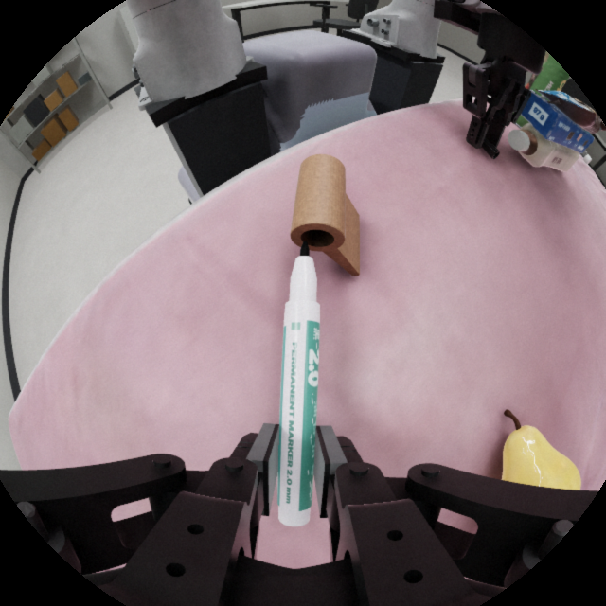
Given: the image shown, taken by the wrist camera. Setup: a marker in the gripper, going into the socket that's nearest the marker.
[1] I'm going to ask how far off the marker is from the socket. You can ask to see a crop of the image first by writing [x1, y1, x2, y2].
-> [250, 210, 370, 330]
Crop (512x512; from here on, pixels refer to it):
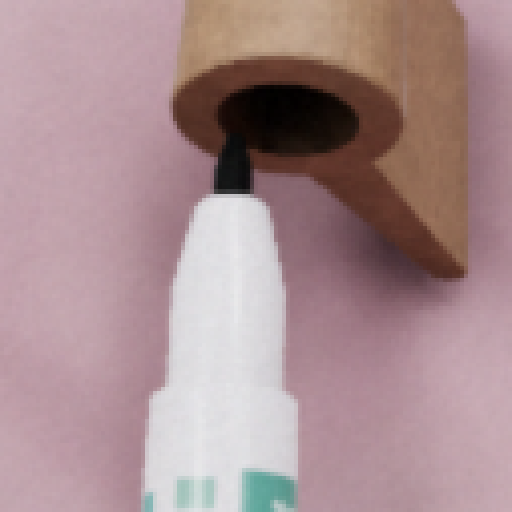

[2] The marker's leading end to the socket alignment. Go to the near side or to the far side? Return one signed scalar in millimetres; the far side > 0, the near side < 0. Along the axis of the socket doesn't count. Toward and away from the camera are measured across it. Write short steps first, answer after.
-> Leading end at [235, 137], socket at [287, 121]
Gap along the axis ≈ 1.3 mm
Pushed straight in, it lands at [236, 127]
Its miss has a component of 10.6 px to the far side
Scale that way ≈ 4.43 px/mm
Offset = 10.6 / 4.43 = 2.4 mm
Answer: -2.4

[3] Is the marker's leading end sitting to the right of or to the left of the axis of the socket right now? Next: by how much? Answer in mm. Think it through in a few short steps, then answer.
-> Leading end at [235, 137], socket at [287, 121]
Gap along the axis ≈ 1.3 mm
Pushed straight in, it lands at [236, 127]
Its miss has a component of 50.4 px left
Scale that way ≈ 8.84 px/mm
Offset = 50.4 / 8.84 = 5.7 mm
Answer: Left, 5.7 mm

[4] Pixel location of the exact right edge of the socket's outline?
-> [358, 129]

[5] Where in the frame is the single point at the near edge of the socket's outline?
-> [292, 83]

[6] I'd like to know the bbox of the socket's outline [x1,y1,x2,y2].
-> [216, 82, 359, 156]

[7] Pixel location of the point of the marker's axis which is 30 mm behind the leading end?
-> [224, 391]

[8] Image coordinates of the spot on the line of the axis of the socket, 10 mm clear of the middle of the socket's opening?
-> [280, 200]

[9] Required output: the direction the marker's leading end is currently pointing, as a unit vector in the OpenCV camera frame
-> [0.04, -0.96, 0.26]

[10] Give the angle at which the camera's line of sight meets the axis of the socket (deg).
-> 59°

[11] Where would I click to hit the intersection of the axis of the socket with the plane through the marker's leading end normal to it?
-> [286, 131]

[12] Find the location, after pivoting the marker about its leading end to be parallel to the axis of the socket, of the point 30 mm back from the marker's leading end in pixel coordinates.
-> [209, 390]
